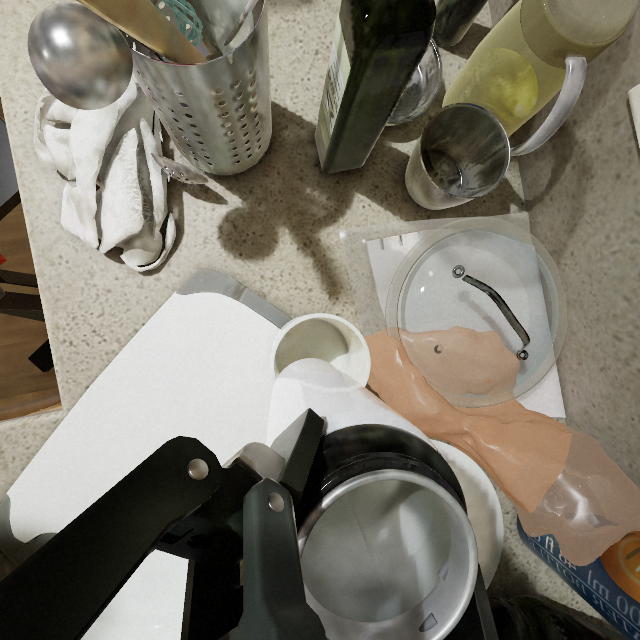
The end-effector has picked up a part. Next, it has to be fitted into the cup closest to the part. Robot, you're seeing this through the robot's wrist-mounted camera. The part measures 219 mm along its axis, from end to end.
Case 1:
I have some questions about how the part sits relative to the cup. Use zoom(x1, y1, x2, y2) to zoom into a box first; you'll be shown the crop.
zoom(150, 270, 480, 600)
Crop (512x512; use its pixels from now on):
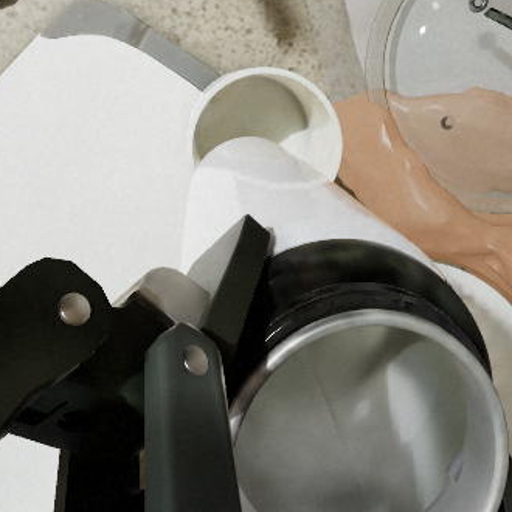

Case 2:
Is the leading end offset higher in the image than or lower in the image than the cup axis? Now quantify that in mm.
Lower, 28.5 mm

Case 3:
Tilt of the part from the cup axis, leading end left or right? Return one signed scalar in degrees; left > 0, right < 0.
+1

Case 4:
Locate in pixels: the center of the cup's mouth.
(265, 146)

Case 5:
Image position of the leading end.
(249, 196)

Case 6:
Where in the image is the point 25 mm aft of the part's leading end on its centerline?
(253, 206)

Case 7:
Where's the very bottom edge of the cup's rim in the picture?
(265, 219)

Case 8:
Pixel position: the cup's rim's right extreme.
(336, 145)

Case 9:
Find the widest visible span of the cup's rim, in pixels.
146 px

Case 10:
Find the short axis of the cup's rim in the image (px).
142 px

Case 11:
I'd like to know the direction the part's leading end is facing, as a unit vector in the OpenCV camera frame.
[-0.13, 0.00, 0.99]

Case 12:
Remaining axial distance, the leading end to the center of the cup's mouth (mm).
Can't tell exactly from nearly end-on: probably 0 to 15 mm. A look from the side would settle it.

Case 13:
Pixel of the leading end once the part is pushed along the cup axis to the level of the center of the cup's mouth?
(248, 194)
